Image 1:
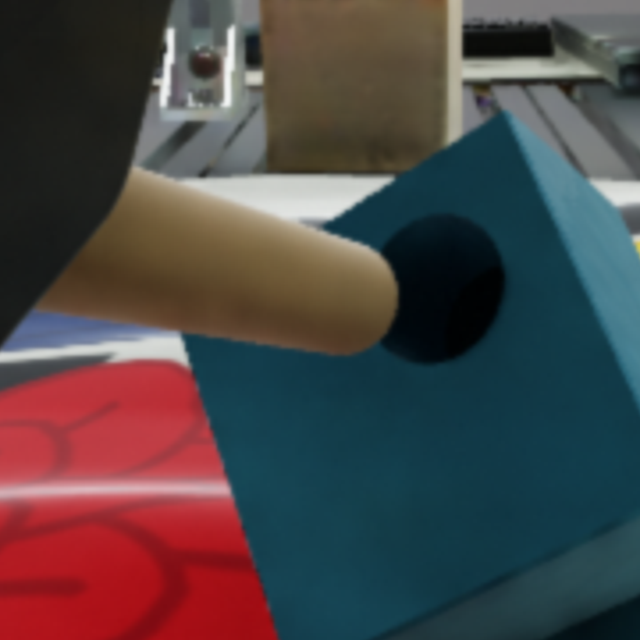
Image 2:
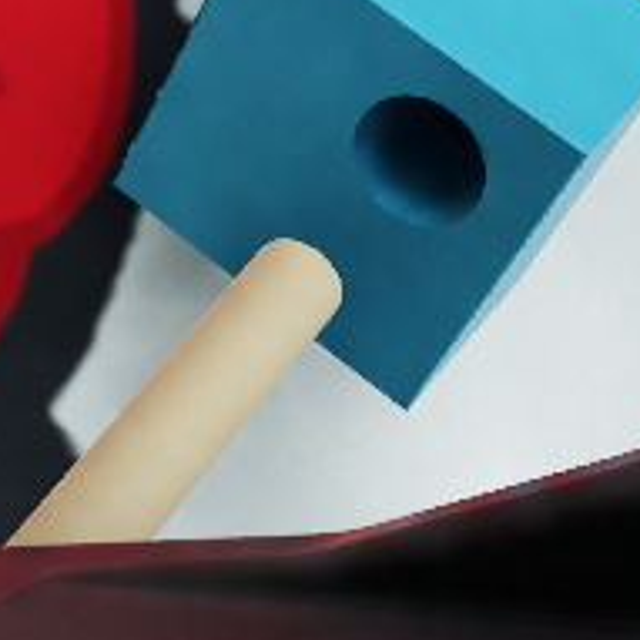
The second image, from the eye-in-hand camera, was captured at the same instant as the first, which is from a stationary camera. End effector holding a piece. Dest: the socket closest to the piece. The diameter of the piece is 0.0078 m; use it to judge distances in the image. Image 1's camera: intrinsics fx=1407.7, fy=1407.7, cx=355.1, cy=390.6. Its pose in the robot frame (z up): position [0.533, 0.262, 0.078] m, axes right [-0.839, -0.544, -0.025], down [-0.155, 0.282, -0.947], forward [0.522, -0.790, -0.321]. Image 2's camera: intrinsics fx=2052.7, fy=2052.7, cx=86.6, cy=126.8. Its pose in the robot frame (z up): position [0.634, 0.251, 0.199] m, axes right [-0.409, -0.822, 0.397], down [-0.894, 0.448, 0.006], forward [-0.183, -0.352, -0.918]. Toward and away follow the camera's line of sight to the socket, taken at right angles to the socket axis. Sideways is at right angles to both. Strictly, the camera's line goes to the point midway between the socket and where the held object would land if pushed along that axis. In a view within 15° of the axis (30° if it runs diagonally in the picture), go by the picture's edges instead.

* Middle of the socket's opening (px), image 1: [433, 288]
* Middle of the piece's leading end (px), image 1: [348, 299]
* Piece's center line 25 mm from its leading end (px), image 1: [165, 255]
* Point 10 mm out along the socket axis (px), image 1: [372, 254]
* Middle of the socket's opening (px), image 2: [418, 161]
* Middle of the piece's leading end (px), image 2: [303, 273]
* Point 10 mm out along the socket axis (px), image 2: [365, 212]
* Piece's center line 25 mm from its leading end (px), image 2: [134, 477]
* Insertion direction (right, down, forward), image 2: [0.55, -0.40, 0.74]
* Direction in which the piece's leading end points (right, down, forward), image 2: [0.56, -0.56, 0.61]
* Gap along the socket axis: 15.2 mm
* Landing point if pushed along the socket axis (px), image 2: [385, 194]
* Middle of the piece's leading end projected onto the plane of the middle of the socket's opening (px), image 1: [445, 346]

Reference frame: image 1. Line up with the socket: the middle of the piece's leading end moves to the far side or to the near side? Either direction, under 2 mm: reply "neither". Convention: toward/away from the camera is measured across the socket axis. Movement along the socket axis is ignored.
Far side

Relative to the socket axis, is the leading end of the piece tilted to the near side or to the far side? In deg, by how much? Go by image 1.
Far side, 11°

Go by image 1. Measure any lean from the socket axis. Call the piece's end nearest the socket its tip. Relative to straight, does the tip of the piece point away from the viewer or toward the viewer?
away

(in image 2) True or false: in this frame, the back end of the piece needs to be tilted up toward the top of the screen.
True

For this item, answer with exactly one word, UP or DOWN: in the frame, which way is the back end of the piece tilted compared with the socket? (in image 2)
DOWN

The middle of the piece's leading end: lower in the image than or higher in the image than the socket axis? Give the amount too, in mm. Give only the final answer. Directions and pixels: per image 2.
Lower, 0.1 mm
